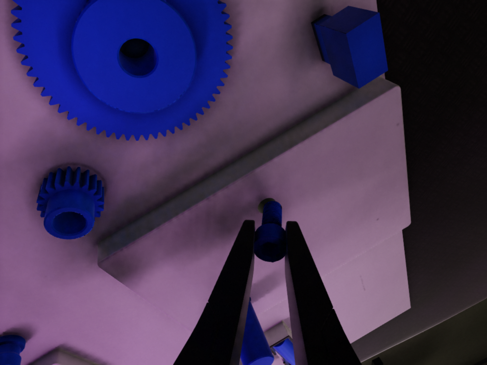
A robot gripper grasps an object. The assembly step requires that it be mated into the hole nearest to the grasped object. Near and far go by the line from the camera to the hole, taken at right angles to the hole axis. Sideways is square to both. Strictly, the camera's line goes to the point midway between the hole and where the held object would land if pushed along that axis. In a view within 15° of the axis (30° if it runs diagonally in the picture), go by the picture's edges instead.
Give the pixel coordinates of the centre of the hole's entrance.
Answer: [267, 205]
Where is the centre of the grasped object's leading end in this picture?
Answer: [272, 207]
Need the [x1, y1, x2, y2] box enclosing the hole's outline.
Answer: [258, 198, 275, 213]
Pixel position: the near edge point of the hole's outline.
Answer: [263, 200]
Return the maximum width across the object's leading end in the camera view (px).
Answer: 18 px
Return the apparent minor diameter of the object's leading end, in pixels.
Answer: 15 px
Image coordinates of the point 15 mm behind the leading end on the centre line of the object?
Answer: [270, 228]
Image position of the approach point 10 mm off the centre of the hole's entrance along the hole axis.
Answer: [275, 219]
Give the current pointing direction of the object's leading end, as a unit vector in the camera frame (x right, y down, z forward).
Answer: [0.13, -0.49, 0.86]
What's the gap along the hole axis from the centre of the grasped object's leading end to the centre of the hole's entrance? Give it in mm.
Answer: 5.7 mm
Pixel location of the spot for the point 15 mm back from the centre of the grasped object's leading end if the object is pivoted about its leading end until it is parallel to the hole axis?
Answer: [287, 230]
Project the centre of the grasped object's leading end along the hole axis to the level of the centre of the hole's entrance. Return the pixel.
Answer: [267, 200]
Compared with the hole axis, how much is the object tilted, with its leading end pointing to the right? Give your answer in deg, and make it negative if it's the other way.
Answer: +20
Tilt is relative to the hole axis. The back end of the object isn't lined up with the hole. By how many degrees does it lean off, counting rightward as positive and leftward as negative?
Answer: -20°
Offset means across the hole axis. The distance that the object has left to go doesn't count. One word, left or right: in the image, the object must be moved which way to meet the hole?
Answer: left
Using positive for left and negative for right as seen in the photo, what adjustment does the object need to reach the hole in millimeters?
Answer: +1.7 mm
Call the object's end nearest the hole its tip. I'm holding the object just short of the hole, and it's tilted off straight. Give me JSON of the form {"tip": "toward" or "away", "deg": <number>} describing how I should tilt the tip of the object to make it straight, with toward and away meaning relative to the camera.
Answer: {"tip": "toward", "deg": 19}
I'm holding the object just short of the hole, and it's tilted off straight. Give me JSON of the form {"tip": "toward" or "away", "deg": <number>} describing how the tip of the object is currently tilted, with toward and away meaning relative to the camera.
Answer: {"tip": "away", "deg": 19}
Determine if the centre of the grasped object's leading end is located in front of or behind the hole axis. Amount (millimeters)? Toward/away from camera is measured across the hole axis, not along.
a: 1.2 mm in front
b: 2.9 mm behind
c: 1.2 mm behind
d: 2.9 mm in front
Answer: d
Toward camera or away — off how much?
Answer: 2.9 mm toward the camera.
